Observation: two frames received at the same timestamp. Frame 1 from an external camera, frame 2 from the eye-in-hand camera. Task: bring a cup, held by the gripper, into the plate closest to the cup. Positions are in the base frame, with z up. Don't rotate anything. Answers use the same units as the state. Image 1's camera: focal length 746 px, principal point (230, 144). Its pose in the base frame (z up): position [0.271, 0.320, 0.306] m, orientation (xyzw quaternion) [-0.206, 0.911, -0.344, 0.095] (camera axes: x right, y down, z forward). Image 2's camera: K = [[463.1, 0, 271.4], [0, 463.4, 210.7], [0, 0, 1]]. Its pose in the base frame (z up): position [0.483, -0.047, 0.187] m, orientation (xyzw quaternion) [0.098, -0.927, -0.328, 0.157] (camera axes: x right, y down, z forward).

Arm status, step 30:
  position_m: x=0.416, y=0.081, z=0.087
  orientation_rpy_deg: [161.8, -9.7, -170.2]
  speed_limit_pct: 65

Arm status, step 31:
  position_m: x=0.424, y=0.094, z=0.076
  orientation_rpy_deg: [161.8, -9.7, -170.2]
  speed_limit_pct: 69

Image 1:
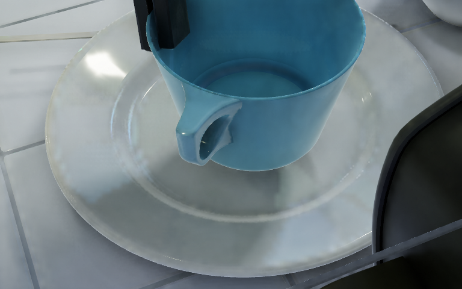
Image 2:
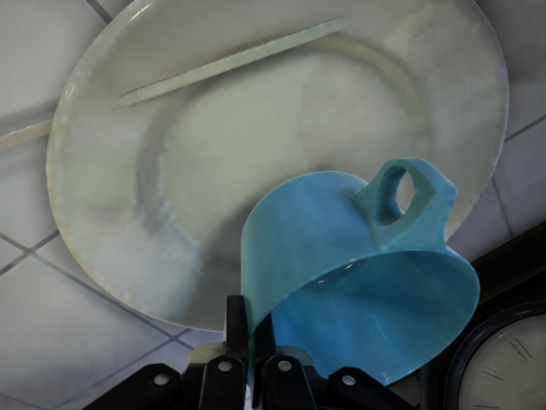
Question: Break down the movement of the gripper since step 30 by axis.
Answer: x=0.008, y=0.013, z=-0.011
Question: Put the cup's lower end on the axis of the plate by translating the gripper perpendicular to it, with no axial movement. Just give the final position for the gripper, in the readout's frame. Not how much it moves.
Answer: x=0.436, y=0.080, z=0.076
